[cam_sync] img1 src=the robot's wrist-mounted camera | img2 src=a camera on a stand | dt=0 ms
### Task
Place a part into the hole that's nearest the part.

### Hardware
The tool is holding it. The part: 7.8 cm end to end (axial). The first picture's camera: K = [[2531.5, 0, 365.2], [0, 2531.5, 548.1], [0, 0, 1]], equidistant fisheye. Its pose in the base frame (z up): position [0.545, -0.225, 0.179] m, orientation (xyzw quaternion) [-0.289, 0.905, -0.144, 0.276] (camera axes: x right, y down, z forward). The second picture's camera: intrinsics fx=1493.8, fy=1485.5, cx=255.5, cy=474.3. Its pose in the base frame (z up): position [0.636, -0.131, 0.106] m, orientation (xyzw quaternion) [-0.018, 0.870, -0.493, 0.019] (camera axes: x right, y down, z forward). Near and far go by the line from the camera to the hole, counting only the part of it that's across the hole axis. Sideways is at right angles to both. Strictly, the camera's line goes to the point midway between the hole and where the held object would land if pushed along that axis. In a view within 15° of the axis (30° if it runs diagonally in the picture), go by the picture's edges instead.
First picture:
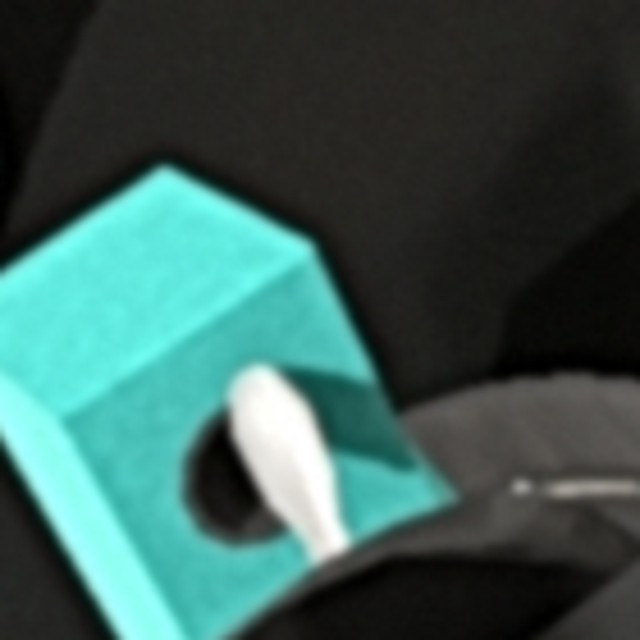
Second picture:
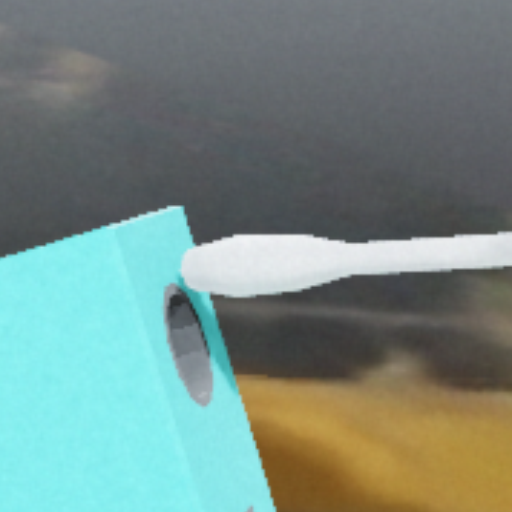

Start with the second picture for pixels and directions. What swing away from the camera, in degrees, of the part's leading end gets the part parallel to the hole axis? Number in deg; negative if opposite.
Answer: -15

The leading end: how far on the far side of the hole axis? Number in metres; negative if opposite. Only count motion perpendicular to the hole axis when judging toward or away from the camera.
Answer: 0.002

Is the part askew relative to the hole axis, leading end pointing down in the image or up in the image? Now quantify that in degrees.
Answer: 11 degrees up

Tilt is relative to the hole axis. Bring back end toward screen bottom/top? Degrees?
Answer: Toward screen top, 11°

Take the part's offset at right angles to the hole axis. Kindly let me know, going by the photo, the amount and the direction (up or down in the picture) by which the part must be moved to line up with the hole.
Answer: Down, 6 mm

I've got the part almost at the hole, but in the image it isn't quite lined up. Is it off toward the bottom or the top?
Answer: top
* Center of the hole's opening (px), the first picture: (254, 471)
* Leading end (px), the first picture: (251, 378)
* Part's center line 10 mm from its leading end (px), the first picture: (293, 469)
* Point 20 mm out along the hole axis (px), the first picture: (400, 578)
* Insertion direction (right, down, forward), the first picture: [-0.46, -0.34, 0.82]
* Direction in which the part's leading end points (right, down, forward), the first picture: [-0.29, -0.60, 0.74]
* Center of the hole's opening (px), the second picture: (188, 344)
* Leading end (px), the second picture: (180, 269)
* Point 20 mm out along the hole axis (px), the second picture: (423, 280)
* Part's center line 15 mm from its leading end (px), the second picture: (344, 259)
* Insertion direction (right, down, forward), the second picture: [-0.93, 0.23, 0.27]
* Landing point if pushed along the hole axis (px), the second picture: (175, 271)
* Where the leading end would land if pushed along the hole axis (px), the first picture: (248, 376)
